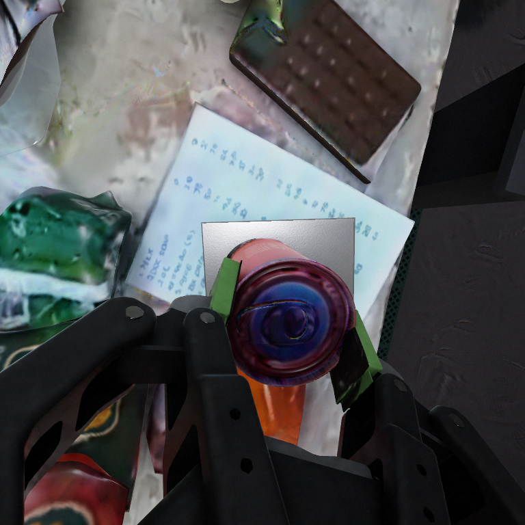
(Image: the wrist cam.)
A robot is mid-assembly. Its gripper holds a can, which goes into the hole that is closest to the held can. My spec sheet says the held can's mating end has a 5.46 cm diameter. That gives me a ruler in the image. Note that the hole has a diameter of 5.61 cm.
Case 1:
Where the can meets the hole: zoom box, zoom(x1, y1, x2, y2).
zoom(190, 210, 330, 350)
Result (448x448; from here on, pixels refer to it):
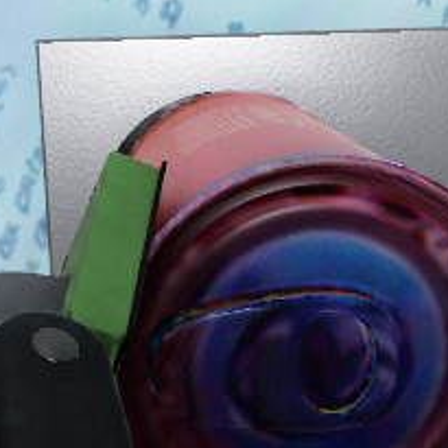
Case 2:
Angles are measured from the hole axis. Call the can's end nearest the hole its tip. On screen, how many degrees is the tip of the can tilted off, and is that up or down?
2°, up
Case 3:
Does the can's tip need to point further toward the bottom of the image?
Yes
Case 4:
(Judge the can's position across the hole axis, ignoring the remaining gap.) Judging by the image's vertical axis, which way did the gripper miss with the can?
Up
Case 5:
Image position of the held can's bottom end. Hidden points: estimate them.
(238, 213)
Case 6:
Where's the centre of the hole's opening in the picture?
(223, 214)
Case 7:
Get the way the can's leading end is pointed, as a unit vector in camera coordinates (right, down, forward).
[-0.12, -0.17, 0.98]
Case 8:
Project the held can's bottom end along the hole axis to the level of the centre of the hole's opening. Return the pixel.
(235, 208)
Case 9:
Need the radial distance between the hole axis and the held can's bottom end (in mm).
3.1
